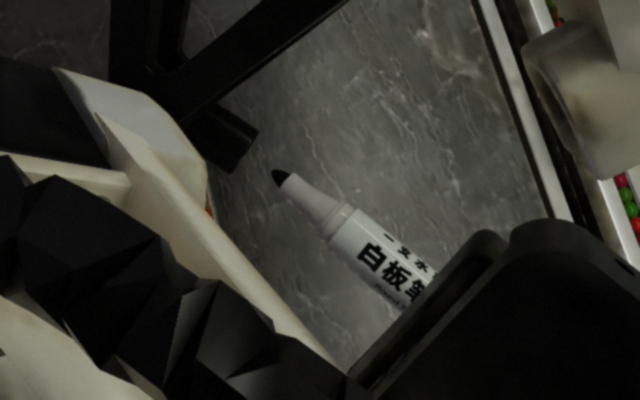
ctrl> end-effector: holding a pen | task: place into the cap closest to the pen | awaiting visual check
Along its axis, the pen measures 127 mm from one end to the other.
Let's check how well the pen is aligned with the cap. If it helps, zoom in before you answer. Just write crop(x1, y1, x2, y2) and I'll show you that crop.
crop(170, 100, 370, 300)
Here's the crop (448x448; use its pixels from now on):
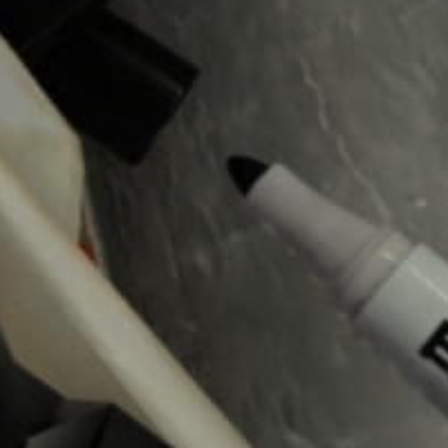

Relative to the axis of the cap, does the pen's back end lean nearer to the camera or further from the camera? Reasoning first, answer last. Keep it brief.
If it were straight, the pen would be seen about 91° from end-on
It's seen about 79° from end-on
Its back end leans 91 - 79 = 12° nearer to the camera, so its leading end points further from the camera
Answer: Nearer

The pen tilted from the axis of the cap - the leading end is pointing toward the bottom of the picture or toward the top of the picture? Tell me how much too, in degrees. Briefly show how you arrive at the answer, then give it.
Leading end at (228, 158)
30 mm back along its center line: (425, 321)
If it were straight, that would be at (437, 296)
The difference has a component of 26.6 px toward the bottom of the picture
At about 8.49 px/mm, that's 26.6 / 8.49 = 3.1 mm
Its back end leans asin(3.1 / 30) = 6° that way, so its leading end points toward the top of the picture
Answer: Up, 6 degrees

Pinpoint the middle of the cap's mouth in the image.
(167, 120)

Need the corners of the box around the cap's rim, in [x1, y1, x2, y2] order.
[138, 76, 197, 165]

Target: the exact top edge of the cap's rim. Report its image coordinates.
(197, 75)

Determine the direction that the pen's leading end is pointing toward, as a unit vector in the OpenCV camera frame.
[-0.77, -0.63, 0.11]

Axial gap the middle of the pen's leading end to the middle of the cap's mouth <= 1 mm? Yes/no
No

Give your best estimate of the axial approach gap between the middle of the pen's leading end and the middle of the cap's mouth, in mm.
8.3 mm

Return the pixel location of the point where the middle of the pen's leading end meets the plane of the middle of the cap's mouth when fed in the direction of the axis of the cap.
(169, 118)

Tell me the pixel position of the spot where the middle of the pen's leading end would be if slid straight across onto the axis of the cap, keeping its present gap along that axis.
(227, 160)
